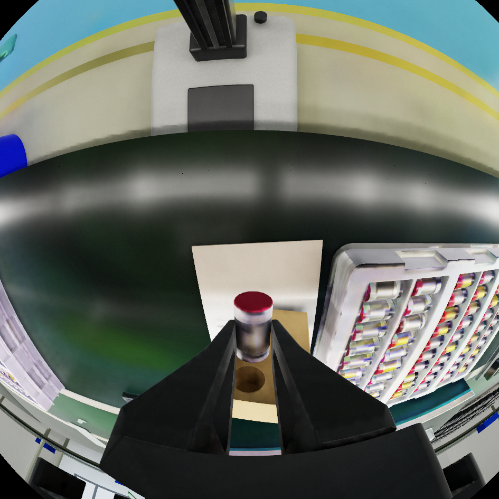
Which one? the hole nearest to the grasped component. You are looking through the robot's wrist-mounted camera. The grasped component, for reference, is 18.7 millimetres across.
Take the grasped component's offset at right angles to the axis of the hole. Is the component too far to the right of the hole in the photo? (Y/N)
Y

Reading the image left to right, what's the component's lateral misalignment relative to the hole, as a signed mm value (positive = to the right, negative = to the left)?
+1.5 mm

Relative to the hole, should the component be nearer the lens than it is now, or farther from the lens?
Nearer

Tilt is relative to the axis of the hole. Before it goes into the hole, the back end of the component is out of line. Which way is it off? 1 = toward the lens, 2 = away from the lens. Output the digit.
2

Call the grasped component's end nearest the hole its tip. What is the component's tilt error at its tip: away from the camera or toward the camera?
The tip is off by 5.0° toward the camera.

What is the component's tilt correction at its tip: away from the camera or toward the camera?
The tip needs 5.0° away from the camera.
